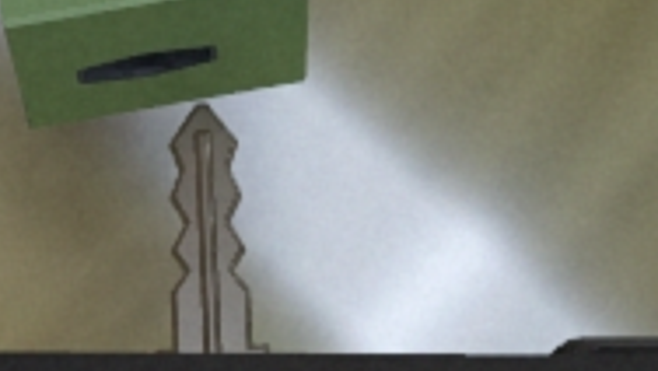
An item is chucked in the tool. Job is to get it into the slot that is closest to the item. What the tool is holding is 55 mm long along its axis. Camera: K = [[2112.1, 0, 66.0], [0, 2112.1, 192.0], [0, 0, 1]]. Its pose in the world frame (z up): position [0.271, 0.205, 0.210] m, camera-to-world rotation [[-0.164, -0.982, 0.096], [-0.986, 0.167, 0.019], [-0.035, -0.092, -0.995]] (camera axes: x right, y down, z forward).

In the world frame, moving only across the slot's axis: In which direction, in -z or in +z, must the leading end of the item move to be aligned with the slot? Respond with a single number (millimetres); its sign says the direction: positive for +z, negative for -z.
3
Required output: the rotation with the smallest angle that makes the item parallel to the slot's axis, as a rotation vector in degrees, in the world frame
[2, 8, 7]
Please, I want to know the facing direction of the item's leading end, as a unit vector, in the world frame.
[0.97, -0.13, -0.19]
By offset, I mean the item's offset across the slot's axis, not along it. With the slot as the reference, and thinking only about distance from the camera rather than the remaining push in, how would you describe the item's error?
Further from the camera than the target
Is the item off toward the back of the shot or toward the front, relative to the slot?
Toward the back
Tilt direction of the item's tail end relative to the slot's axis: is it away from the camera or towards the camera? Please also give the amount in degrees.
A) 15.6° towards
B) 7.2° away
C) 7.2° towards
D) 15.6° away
B
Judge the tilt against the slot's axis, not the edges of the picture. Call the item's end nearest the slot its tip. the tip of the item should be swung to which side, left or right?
left
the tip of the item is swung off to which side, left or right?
right
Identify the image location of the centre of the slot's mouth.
(147, 65)
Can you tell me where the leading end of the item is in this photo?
(201, 105)
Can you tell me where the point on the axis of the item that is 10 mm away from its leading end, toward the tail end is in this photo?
(207, 238)
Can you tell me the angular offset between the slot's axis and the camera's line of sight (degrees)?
63.0
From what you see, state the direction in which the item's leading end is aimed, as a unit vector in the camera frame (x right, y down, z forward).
[-0.03, -0.96, 0.28]
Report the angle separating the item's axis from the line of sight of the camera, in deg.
71.7
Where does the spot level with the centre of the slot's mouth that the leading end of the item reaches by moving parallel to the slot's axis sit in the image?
(195, 73)
